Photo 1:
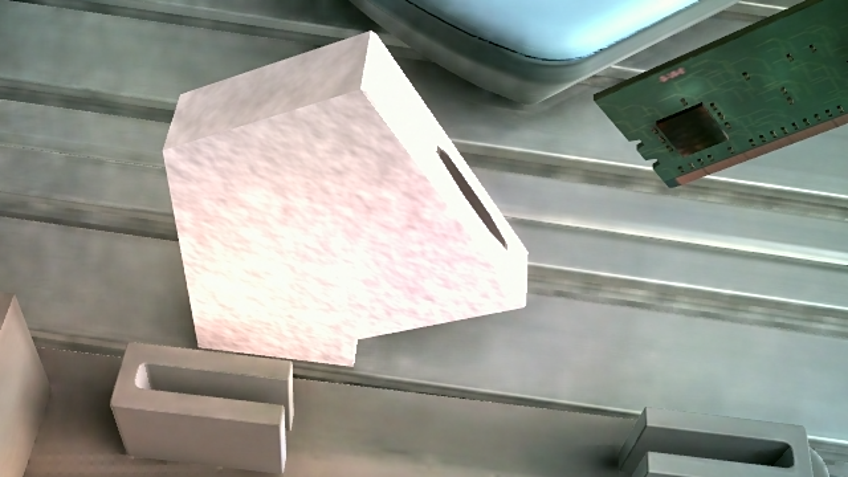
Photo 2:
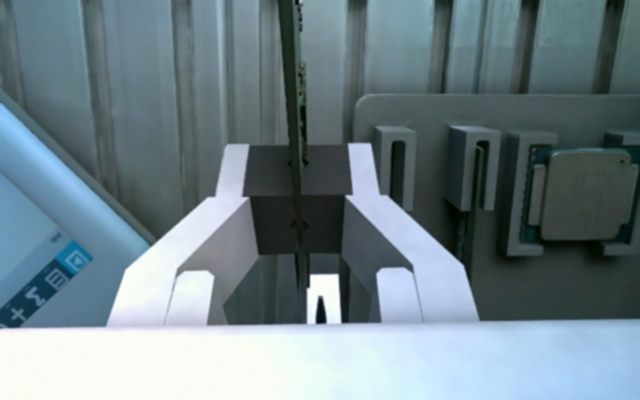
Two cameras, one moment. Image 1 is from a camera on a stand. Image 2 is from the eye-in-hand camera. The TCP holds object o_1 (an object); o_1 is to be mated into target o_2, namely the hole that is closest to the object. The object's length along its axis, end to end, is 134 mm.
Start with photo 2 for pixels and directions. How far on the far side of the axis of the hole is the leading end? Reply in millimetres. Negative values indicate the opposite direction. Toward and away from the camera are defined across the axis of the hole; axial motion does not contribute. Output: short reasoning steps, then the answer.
Photo 2: leading end at (305, 284), hole at (321, 333)
Photo 1: leading end at (633, 144), hole at (474, 200)
Let g be the gap along the axis, d the offset away from photo 2's camera, and s the offset to the right in photo 2
s ≈ -6.1 mm
In photo 2 it looks 16.1 mm out along the axis: 0.45 g + 0.89 d + 0.03 s = 16.1
In photo 1 it looks 32.7 mm out along the axis: 0.93 g + 0.26 d - 0.25 s = 32.7
Solving: g = 33.1 mm, d = 1.6 mm
So: 1.6
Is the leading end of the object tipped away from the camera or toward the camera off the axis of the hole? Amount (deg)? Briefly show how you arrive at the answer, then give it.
Leading end at (305, 284)
50 mm back along its center line: (301, 208)
If it were straight, that would be at (303, 180)
The difference has a component of 25.8 px toward the camera
At about 2.76 px/mm, that's 25.8 / 2.76 = 9.3 mm
Its tail end leans asin(9.3 / 50) = 11° that way, so its leading end points away from the camera
So: 11 degrees away
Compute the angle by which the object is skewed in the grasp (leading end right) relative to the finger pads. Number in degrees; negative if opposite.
0
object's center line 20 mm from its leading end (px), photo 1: (730, 105)
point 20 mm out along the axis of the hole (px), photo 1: (566, 178)
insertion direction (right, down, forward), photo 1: [-0.89, 0.21, 0.41]
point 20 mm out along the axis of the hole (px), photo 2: (322, 307)
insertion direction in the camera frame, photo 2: [-0.01, 0.69, 0.72]
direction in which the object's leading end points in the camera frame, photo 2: [-0.01, 0.54, 0.84]
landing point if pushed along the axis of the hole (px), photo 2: (306, 330)
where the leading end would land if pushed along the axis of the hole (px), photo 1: (479, 182)
